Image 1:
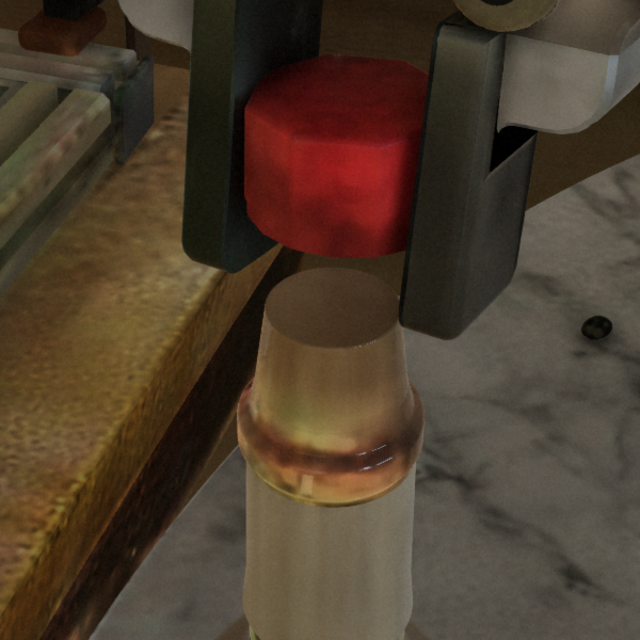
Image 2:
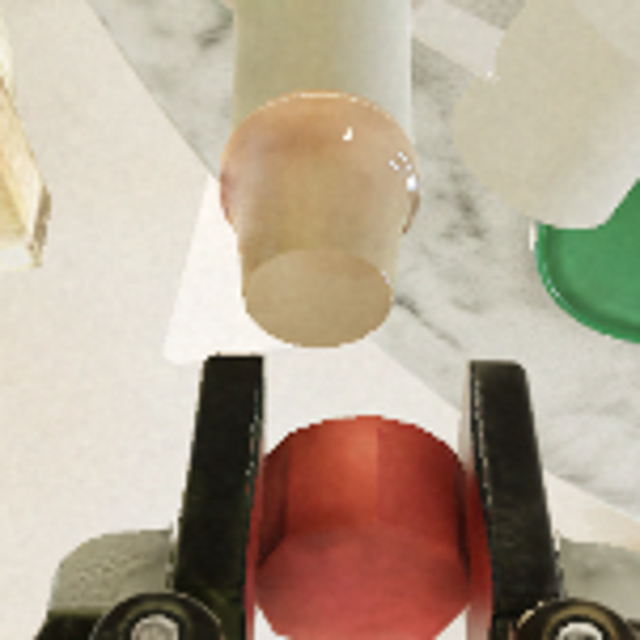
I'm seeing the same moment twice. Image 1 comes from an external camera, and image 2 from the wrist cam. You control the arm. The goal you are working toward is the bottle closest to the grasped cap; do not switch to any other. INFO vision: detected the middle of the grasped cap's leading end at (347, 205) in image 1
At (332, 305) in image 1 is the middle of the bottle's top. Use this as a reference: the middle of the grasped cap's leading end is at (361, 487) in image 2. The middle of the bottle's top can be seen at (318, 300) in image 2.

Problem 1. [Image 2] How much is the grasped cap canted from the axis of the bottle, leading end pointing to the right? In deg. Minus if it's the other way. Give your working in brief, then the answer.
Leading end at (361, 487)
10 mm back along its center line: (361, 558)
If it were straight, that would be at (361, 562)
The difference has a component of 0.7 px to the left
At about 9.16 px/mm, that's 0.7 / 9.16 = 0.1 mm
Its rear end leans asin(0.1 / 10) = 1° that way, so its leading end points to the right
Answer: 1
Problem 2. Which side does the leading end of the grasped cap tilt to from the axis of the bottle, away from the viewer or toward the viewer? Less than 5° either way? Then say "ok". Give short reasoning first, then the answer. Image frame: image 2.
If it were straight, the grasped cap would be seen about 54° from end-on
It's seen about 51° from end-on
Its rear end leans 54 - 51 = 3° toward the viewer, so its leading end points away from the viewer
Answer: ok
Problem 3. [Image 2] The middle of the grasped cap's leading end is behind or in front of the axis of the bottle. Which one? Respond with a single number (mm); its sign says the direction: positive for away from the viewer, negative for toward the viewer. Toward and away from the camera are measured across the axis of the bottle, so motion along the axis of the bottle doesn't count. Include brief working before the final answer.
Image 2: leading end at (361, 487), bottle at (318, 300)
Image 1: leading end at (347, 205), bottle at (332, 305)
Let g be the gap along the axis, d the offset away from image 2's camera, and s the offset to the right in image 2
s ≈ 5.3 mm
In image 2 it looks 21.2 mm out along the axis: 0.73 g + 0.68 d - 0.01 s = 21.2
In image 1 it looks 12.1 mm out along the axis: 0.8 g - 0.54 d - 0.25 s = 12.1
Solving: g = 22.0 mm, d = 7.7 mm
Answer: 7.7
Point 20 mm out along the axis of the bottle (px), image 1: (335, 177)
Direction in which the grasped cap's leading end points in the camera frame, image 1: [-0.02, 0.89, 0.45]
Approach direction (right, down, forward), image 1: [0.00, 0.87, 0.50]
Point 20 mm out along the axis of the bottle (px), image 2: (315, 432)
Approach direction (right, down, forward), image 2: [-0.01, -0.73, 0.69]
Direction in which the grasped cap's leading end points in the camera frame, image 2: [0.00, -0.68, 0.73]
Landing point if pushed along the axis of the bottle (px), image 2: (361, 342)
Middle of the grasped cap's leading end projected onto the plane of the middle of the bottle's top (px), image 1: (344, 349)
